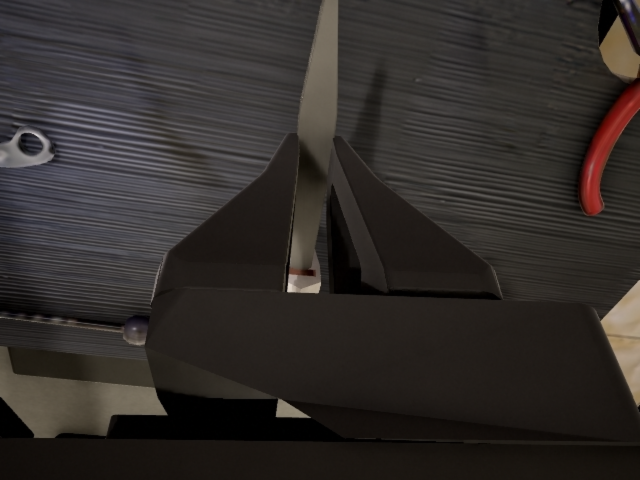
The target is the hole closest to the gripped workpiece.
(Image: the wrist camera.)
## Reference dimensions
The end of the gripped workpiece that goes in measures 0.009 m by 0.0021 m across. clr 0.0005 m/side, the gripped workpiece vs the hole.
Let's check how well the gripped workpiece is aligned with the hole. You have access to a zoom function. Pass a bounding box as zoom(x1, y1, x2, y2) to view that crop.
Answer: zoom(250, 200, 350, 300)
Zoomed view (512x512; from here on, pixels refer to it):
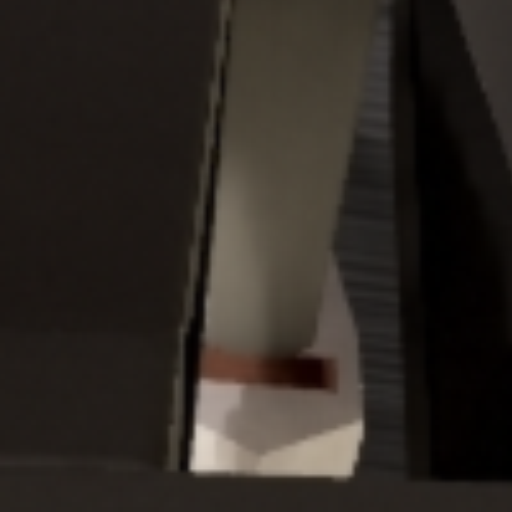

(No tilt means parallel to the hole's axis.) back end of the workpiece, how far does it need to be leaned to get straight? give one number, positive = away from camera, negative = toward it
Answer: +10°

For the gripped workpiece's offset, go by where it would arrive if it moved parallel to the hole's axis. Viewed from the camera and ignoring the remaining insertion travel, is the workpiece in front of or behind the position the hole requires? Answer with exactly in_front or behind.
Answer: behind
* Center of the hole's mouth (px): (257, 367)
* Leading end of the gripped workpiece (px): (259, 345)
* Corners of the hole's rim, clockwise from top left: (189, 346), (324, 358), (326, 389), (189, 376)
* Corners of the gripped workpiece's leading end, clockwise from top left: (206, 332), (312, 337), (312, 358), (205, 353)
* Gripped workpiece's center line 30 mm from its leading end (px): (288, 71)
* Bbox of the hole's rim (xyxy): [189, 346, 326, 389]
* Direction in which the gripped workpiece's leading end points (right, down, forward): [-0.09, 0.63, 0.77]

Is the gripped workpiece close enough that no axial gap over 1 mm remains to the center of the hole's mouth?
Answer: Yes
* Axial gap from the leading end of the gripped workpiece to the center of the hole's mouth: 0.6 mm
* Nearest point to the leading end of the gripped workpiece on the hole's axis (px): (258, 361)
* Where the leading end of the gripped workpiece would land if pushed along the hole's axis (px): (258, 351)
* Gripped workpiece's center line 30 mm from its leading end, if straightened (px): (326, 24)
